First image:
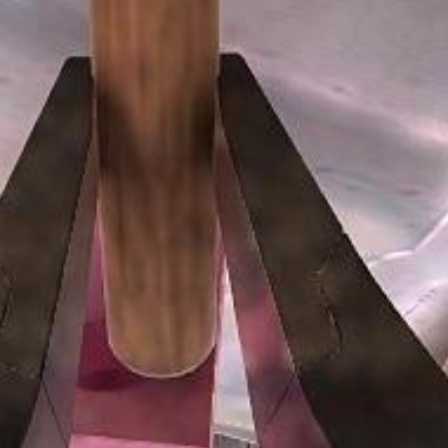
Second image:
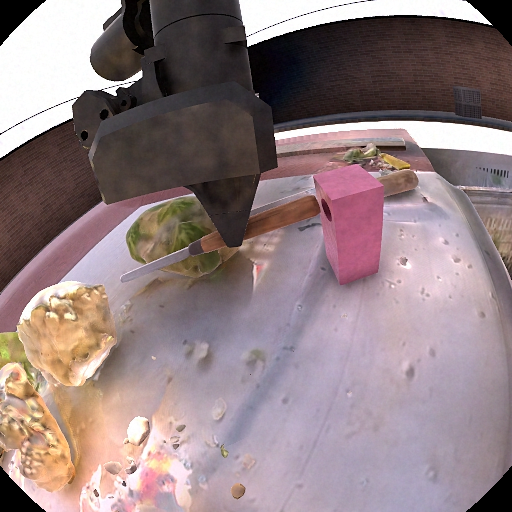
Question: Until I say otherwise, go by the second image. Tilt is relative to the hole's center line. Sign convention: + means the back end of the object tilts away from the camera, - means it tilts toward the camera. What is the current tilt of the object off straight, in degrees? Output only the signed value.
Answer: +2

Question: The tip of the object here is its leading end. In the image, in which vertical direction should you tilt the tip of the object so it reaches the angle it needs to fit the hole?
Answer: Down

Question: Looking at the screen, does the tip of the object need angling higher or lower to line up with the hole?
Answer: Lower

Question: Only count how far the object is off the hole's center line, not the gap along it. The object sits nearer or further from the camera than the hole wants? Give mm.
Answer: Further, 10 mm.

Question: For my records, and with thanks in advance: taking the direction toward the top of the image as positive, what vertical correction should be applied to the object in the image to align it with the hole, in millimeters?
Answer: -6 mm

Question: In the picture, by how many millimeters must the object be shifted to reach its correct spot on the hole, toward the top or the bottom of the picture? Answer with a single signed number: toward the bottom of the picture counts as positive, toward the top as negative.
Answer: +6 mm
